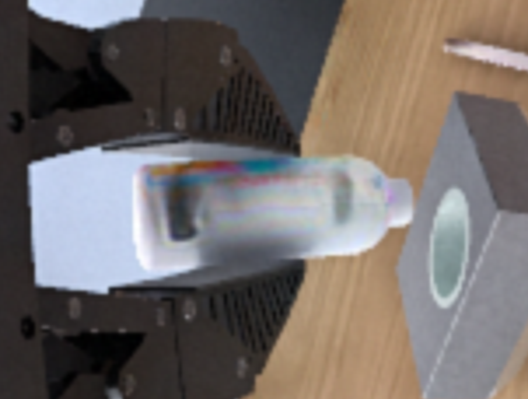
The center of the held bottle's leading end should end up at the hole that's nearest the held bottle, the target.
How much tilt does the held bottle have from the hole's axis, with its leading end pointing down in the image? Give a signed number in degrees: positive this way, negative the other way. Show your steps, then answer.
Leading end at (403, 201)
50 mm back along its center line: (255, 210)
If it were straight, that would be at (252, 184)
The difference has a component of 25.7 px down in the image
At about 3.26 px/mm, that's 25.7 / 3.26 = 7.9 mm
Its back end leans asin(7.9 / 50) = 9° that way, so its leading end points up in the image
Final answer: -9
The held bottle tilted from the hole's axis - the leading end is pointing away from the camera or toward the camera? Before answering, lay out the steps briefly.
If it were straight, the held bottle would be seen about 75° from end-on
It's seen about 64° from end-on
Its back end leans 75 - 64 = 11° toward the camera, so its leading end points away from the camera
Final answer: away
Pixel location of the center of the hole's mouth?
(447, 247)
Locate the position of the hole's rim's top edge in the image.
(453, 196)
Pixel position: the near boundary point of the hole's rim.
(464, 251)
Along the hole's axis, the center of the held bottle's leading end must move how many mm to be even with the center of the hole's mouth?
12.7 mm
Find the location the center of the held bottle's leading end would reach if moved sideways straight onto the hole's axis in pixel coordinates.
(409, 243)
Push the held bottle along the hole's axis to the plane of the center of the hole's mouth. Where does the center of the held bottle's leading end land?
(439, 206)
